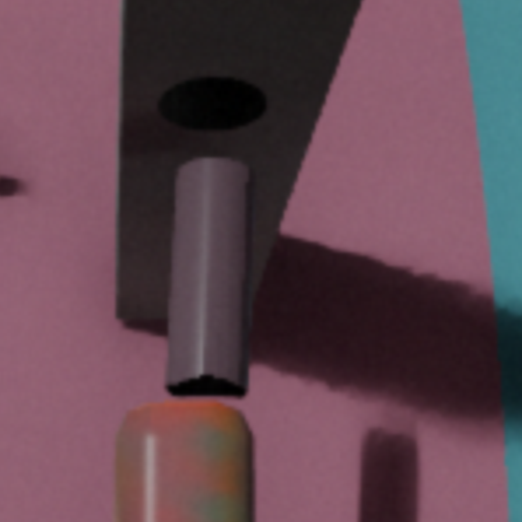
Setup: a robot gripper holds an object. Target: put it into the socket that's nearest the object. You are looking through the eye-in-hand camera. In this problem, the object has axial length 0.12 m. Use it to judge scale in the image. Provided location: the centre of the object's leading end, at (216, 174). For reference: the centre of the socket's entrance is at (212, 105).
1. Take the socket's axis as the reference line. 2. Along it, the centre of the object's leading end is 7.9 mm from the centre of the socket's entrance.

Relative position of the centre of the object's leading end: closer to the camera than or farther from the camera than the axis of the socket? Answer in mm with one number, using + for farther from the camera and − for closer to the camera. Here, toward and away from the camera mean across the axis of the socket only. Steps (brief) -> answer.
Leading end at (216, 174), socket at (212, 105)
Gap along the axis ≈ 7.9 mm
Pushed straight in, it lands at (214, 116)
Its miss has a component of 11.7 px farther from the camera
Scale that way ≈ 4.48 px/mm
Offset = 11.7 / 4.48 = 2.6 mm
Final answer: 2.6

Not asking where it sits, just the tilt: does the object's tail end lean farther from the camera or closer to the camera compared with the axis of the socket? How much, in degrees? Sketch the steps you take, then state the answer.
If it were straight, the object would be seen about 61° from end-on
It's seen about 63° from end-on
Its tail end leans 63 - 61 = 2° farther from the camera, so its leading end points closer to the camera
Final answer: 2° farther

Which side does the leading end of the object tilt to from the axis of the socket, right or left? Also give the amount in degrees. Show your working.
Leading end at (216, 174)
30 mm back along its center line: (215, 426)
If it were straight, that would be at (222, 424)
The difference has a component of 7.6 px left
At about 9.54 px/mm, that's 7.6 / 9.54 = 0.8 mm
Its tail end leans asin(0.8 / 30) = 2° that way, so its leading end points right
Final answer: 2° right
